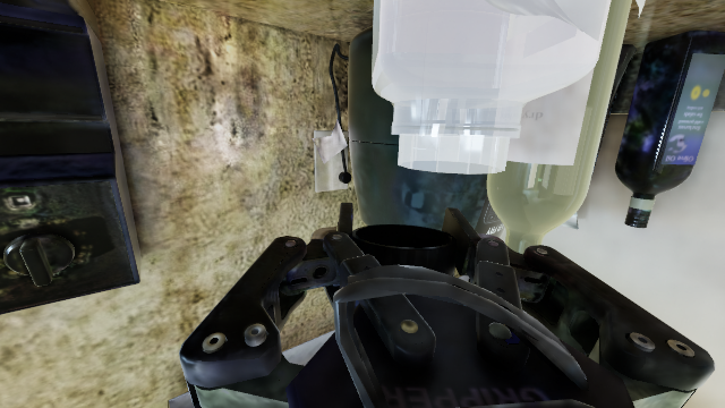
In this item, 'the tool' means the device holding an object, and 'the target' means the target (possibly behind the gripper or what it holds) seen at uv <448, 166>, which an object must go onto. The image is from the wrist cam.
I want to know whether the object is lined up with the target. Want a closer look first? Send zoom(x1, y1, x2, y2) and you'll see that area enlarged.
zoom(280, 20, 570, 310)
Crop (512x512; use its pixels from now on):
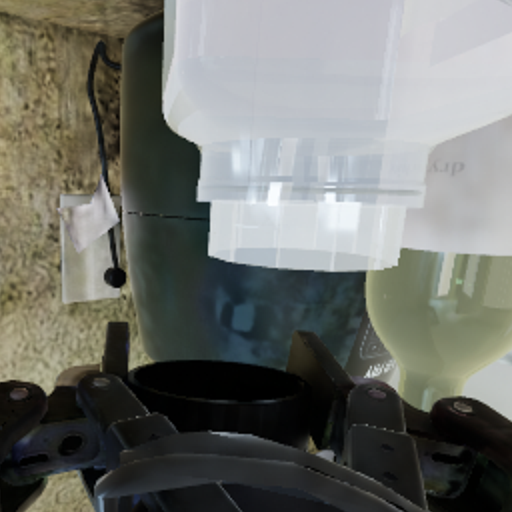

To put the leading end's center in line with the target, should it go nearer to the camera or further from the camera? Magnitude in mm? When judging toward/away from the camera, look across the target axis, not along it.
Unclear from this view: probably between 10.0 mm nearer and 8.0 mm further. A closer look or another angle would help.

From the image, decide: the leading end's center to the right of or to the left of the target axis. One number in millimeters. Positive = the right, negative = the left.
-19.8

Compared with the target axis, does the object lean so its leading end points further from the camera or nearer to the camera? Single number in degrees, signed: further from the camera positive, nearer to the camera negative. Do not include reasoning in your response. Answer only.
+7.4

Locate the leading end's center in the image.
[217, 377]

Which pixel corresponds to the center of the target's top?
[298, 257]

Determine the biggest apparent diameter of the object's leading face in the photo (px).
188

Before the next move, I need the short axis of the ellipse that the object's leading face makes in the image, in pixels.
43

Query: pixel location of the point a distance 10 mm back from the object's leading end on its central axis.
[215, 409]

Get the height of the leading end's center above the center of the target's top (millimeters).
37.5

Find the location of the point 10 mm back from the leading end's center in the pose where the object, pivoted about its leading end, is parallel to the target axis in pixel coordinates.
[215, 408]

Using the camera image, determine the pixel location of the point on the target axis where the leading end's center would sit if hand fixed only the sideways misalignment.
[285, 385]

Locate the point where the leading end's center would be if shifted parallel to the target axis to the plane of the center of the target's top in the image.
[225, 253]
